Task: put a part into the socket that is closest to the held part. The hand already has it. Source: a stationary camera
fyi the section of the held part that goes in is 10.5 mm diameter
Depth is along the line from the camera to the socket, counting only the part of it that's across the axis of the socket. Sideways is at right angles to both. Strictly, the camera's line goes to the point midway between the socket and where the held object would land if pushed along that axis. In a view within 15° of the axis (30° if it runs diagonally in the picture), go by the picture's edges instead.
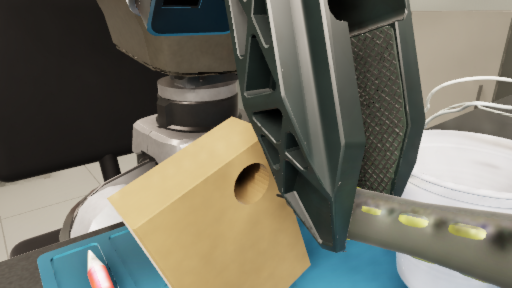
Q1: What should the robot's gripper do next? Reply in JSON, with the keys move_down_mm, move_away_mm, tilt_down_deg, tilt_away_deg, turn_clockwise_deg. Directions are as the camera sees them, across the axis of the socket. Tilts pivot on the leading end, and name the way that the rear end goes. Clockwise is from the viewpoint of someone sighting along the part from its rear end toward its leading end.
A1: {"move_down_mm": 1.0, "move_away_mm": -2.0, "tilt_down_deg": 11, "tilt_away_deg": 9, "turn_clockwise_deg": 0}

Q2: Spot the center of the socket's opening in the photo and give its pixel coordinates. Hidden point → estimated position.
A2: [252, 184]

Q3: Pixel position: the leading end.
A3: [276, 194]

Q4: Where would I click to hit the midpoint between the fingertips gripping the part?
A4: [354, 239]

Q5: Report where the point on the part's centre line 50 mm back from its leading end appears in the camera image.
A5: [427, 231]

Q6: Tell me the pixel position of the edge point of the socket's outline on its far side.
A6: [265, 191]

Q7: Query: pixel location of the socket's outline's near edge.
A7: [238, 175]

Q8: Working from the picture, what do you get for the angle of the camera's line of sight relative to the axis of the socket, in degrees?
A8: 45°

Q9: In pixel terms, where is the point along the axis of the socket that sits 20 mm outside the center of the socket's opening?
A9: [292, 207]

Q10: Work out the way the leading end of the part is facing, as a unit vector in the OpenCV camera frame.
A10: [-0.61, -0.04, 0.79]

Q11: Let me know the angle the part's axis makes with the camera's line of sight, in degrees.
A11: 42°

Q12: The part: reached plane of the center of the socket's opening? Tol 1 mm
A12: No

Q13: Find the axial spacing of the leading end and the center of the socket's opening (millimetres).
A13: 10 mm

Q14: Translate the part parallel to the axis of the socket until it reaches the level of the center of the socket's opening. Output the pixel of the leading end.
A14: [257, 183]

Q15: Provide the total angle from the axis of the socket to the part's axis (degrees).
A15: 14°
